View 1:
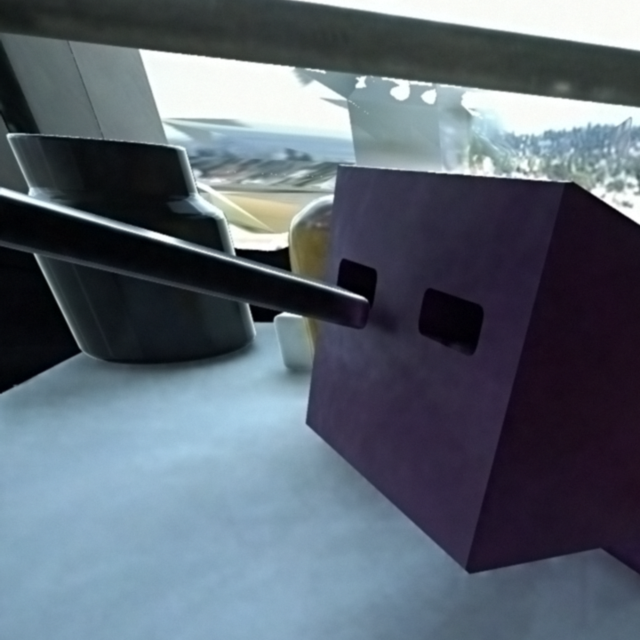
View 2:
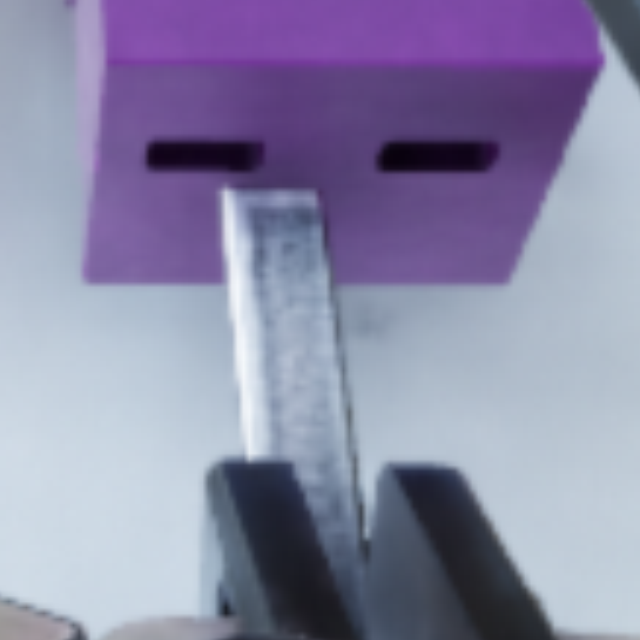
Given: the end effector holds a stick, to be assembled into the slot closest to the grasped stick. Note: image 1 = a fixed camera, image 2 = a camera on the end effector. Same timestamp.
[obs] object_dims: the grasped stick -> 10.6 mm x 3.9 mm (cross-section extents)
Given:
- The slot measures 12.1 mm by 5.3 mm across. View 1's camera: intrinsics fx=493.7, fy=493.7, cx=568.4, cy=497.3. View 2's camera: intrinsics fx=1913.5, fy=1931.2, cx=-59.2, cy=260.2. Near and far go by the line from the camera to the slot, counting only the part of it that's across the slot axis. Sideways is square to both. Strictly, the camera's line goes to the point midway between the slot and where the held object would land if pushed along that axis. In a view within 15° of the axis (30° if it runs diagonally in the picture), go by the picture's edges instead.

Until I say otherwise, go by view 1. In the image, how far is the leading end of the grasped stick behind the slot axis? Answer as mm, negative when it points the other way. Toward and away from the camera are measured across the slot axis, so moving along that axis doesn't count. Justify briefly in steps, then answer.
View 1: leading end at (353, 308), slot at (355, 283)
View 2: leading end at (270, 194), slot at (204, 155)
Let g be the gap along the axis, d the offset away from view 1's camera, and s the offset downward in view 1
s ≈ 3.2 mm
In view 1 it looks -0.1 mm out along the axis: 0.91 g + 0.4 d - 0.01 s = -0.1
In view 2 it looks 6.4 mm across the axis (right is positive): -1.0 d - 0.08 s = 6.4
Solving: g = 2.9 mm, d = -6.7 mm
Answer: -6.7
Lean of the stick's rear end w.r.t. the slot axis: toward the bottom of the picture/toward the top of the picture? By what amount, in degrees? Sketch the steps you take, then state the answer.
Leading end at (353, 308)
20 mm back along its center line: (151, 254)
If it were straight, that would be at (151, 260)
The difference has a component of 5.5 px toward the top of the picture
At about 10.84 px/mm, that's 5.5 / 10.84 = 0.5 mm
Its rear end leans asin(0.5 / 20) = 1° that way, so its leading end points toward the bottom of the picture
Answer: Up, 1°
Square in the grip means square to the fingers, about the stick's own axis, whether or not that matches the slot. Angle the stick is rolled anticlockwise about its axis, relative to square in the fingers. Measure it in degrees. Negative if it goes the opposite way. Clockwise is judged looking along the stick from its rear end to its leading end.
1
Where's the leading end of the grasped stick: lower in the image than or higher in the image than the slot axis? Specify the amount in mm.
Lower, 3.2 mm
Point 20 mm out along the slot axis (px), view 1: (174, 233)
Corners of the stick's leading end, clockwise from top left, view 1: (338, 285), (374, 300), (368, 332), (333, 315)
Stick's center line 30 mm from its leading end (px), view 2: (297, 451)
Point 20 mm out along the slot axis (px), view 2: (217, 322)
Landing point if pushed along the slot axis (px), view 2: (268, 171)
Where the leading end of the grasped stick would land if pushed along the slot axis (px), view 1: (374, 313)
